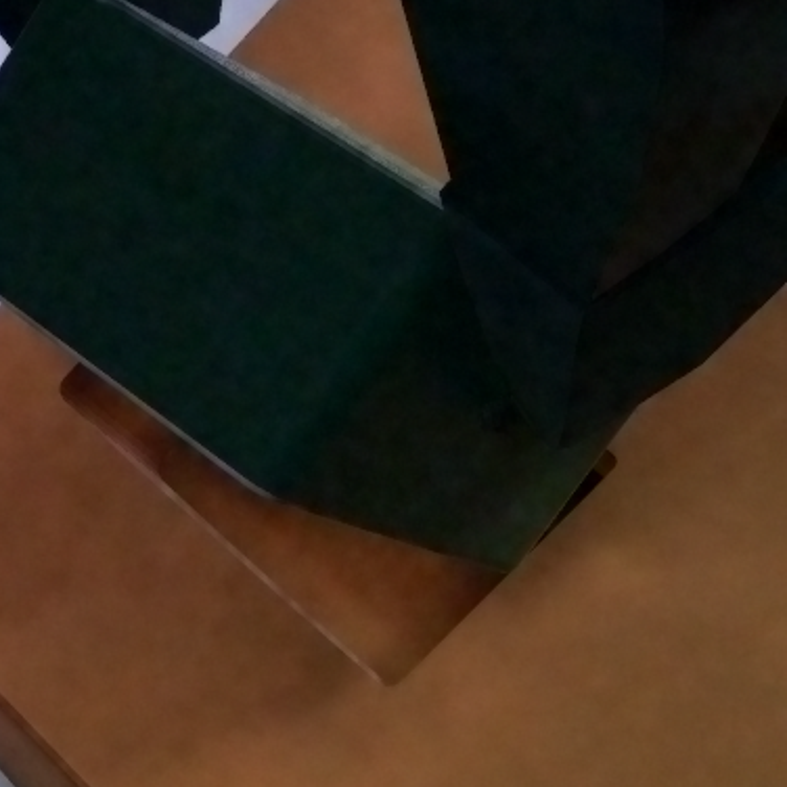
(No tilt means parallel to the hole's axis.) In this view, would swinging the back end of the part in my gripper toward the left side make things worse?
Yes
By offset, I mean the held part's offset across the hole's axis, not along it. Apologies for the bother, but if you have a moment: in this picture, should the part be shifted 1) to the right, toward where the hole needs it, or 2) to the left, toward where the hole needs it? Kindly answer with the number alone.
2
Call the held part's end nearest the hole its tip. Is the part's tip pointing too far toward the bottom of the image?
No
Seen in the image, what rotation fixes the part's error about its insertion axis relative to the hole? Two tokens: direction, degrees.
clockwise 3.7
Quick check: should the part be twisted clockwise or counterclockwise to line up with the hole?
clockwise
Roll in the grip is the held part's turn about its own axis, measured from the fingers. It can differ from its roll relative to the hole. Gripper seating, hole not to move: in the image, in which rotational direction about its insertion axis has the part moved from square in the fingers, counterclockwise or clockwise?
Counterclockwise
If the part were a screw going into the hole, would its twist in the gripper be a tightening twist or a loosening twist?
It would be a loosening twist of 3.6 degrees.
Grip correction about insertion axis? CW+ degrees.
+3.6°
